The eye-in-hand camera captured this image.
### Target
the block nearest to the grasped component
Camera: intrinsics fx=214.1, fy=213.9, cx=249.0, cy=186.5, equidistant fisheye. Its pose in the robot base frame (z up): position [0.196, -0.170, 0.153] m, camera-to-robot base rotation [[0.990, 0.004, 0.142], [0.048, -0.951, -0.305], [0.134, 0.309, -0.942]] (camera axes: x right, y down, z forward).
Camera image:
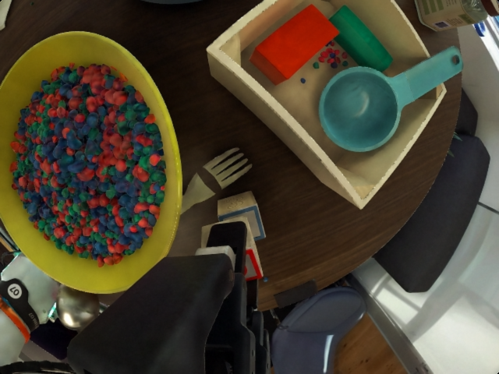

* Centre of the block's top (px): [242, 228]
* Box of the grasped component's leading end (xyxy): [201, 213, 255, 255]
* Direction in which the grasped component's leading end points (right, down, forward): [-0.15, -0.50, 0.85]
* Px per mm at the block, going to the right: 1.4
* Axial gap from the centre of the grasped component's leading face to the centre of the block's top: 10.1 mm
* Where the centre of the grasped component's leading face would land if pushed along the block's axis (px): [229, 229]

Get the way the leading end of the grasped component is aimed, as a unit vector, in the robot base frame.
[-0.03, 0.20, -0.98]

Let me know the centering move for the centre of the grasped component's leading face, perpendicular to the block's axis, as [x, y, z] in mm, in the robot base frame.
[9.8, 0.9, 0.0]

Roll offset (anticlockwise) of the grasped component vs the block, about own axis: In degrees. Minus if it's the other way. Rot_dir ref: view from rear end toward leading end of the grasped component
0.6

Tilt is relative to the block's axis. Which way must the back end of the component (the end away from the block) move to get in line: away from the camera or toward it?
Toward it
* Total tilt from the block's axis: 11.9 degrees
